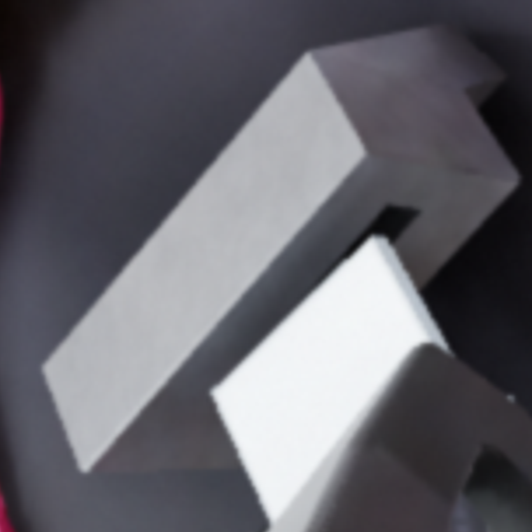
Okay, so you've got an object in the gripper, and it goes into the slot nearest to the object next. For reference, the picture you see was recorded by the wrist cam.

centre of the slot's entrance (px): (323, 298)
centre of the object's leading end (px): (296, 316)
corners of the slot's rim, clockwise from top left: (387, 204), (423, 209), (263, 386), (226, 384)
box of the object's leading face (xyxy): [211, 236, 385, 392]
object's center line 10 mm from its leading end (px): (337, 395)
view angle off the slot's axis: 61.5°
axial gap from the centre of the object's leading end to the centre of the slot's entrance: 3.9 mm
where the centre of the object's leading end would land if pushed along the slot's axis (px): (282, 287)
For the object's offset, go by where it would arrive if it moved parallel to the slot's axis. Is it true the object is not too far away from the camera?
Yes
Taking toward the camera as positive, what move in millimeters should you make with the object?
-6.6 mm
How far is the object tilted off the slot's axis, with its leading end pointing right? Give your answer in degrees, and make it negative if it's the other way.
-0.3
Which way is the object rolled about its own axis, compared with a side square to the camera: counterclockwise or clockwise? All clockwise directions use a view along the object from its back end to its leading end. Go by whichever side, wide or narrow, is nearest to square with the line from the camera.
counterclockwise
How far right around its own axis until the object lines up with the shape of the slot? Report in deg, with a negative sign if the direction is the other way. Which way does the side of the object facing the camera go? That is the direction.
-2.7
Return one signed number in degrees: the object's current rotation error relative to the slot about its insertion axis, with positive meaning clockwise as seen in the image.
2.7
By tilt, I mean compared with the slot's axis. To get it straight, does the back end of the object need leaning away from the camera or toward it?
Toward the camera
